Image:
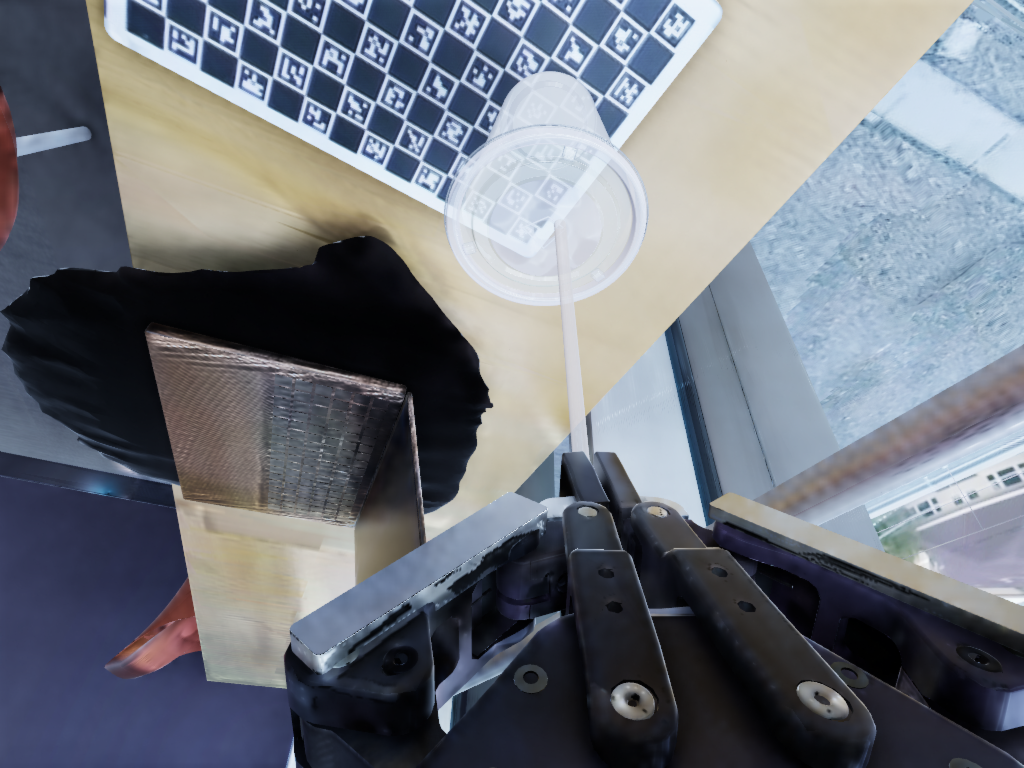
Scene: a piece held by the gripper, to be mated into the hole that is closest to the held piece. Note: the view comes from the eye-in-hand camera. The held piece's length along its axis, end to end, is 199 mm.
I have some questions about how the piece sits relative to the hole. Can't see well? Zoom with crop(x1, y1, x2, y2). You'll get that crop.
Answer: crop(510, 160, 620, 270)
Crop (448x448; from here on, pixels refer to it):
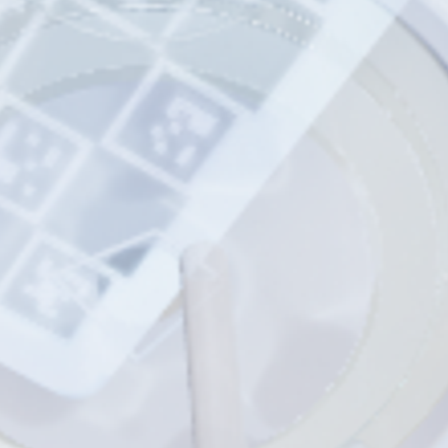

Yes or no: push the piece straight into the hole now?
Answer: No. Tilt the piece's back end 6° nearer to the camera, pivoting on its leading end. Shift the piece 0.0086 m to the left and 0.0068 m further from the camera. Then slide it straight in.

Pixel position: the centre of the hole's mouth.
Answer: [133, 296]

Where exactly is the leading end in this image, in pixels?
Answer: [203, 260]

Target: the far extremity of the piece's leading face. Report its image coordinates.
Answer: [203, 281]

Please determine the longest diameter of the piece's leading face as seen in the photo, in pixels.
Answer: 51 px

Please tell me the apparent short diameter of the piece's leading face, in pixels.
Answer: 41 px

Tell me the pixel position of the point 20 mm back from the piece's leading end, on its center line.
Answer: [213, 375]

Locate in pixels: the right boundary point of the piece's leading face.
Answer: [228, 258]

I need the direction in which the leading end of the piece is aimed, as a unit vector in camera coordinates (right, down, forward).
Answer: [-0.01, -0.83, 0.56]

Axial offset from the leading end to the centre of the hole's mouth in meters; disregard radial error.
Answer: 0.0036 m

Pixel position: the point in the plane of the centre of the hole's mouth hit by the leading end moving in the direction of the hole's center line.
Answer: [202, 243]
